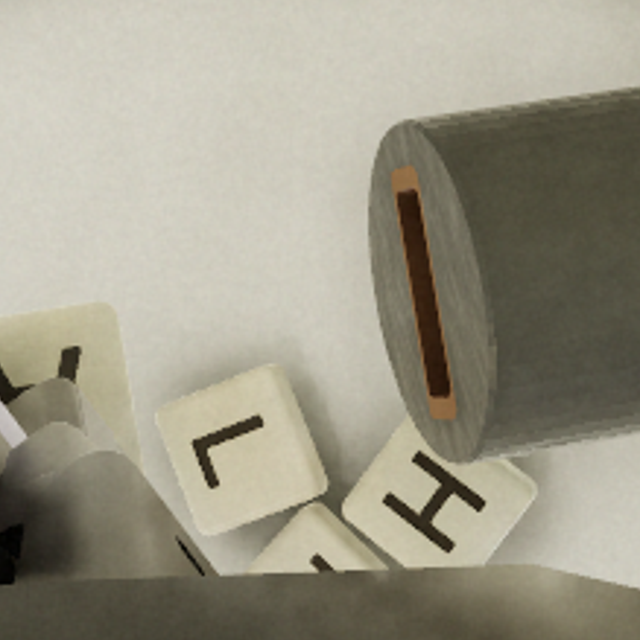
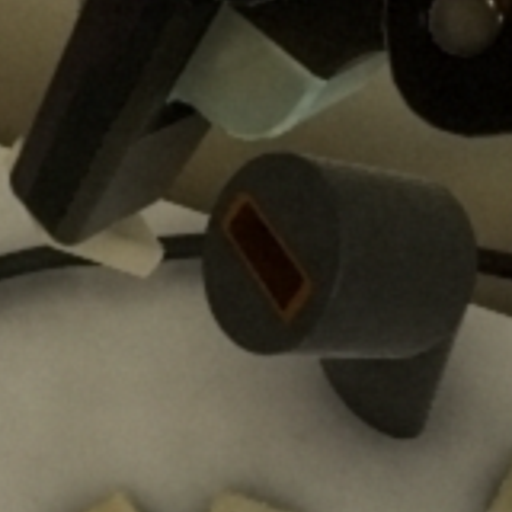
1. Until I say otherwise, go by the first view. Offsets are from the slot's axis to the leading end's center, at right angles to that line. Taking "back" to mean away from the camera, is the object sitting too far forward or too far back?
too far forward

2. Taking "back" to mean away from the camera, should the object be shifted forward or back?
back

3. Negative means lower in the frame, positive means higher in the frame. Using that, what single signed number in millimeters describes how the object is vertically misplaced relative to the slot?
-5.7 mm

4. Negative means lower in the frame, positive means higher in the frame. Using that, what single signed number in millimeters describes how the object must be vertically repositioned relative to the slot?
+5.7 mm

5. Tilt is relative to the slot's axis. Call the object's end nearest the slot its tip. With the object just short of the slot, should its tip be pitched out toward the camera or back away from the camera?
Out toward the camera
